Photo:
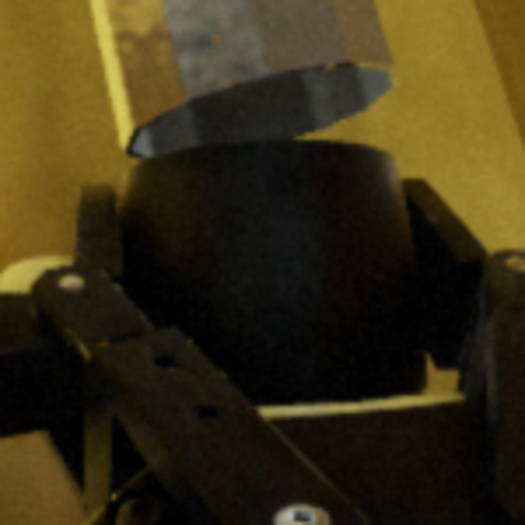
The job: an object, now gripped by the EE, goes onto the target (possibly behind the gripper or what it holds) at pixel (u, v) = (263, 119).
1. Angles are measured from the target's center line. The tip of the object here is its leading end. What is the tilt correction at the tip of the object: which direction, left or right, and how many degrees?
Left, 11°
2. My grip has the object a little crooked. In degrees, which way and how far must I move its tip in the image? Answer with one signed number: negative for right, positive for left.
11°
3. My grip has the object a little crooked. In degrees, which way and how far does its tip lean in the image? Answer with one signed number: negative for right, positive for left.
-11°
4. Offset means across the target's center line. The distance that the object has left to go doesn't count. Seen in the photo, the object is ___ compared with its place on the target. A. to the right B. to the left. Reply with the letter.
B
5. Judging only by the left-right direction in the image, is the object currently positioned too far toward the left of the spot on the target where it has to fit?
Yes
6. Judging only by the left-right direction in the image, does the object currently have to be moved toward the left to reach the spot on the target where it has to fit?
No
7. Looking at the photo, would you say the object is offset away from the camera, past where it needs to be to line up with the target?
Yes
